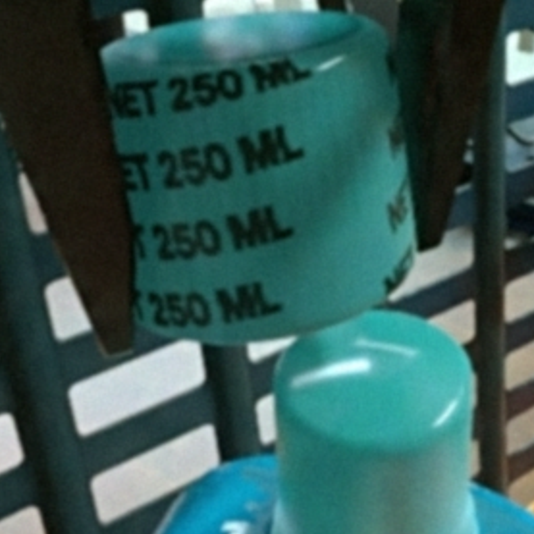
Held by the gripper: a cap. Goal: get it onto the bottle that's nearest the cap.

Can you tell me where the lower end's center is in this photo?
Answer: (272, 276)
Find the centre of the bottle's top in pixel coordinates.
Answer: (372, 368)
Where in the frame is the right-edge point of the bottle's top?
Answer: (471, 361)
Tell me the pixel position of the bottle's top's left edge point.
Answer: (272, 376)
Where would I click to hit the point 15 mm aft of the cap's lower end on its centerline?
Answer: (256, 153)
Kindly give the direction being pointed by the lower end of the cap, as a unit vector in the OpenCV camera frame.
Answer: [0.07, 0.95, 0.31]
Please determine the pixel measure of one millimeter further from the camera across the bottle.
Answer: 5.7
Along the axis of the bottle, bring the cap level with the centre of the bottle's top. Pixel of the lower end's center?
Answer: (279, 363)
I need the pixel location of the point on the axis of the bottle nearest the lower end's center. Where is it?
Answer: (371, 280)
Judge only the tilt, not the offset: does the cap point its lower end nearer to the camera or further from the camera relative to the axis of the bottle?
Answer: Nearer
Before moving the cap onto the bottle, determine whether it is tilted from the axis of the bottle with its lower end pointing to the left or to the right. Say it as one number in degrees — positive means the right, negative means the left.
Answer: 4
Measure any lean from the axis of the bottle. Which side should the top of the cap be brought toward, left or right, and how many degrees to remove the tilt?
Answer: Right, 4°
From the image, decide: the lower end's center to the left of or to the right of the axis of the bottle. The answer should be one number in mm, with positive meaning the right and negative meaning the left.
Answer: -11
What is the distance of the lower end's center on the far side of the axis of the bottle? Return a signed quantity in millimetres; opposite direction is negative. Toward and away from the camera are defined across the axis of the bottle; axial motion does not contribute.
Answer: 2
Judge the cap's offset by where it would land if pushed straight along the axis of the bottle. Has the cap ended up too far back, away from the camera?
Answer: Yes
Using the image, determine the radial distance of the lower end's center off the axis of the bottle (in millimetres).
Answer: 11
